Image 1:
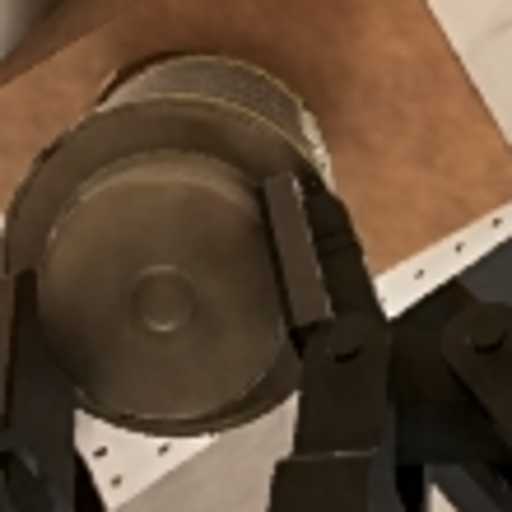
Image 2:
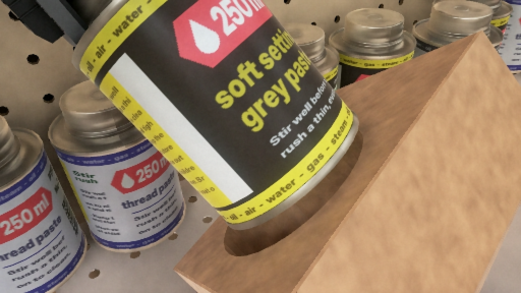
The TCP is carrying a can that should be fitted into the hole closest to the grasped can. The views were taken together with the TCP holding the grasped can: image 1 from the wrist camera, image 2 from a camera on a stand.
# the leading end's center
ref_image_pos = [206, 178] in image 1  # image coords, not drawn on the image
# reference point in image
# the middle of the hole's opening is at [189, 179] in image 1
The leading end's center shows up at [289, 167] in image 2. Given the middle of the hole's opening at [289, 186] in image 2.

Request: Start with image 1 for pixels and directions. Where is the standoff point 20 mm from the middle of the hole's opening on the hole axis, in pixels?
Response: [181, 197]
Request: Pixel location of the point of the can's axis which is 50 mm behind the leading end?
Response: [188, 229]
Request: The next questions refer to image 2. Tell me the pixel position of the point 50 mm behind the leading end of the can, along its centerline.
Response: [203, 70]
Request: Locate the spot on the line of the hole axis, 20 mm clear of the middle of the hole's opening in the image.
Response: [256, 149]
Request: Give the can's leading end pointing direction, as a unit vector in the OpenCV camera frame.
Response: [0.65, 0.73, 0.21]
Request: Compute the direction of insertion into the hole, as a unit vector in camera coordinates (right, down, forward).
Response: [0.65, 0.72, 0.22]
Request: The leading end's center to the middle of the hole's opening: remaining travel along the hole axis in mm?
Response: 5.3 mm
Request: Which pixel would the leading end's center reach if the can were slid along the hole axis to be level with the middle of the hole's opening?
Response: [298, 177]
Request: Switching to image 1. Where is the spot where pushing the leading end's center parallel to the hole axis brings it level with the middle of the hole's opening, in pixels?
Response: [208, 174]
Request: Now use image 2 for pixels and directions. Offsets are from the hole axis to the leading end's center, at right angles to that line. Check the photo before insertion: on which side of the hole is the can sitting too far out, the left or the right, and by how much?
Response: The right, 5.1 mm
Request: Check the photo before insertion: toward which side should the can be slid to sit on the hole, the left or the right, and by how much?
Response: The left, 5.1 mm
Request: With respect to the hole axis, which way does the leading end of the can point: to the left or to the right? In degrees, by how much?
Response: left, 0.6 deg
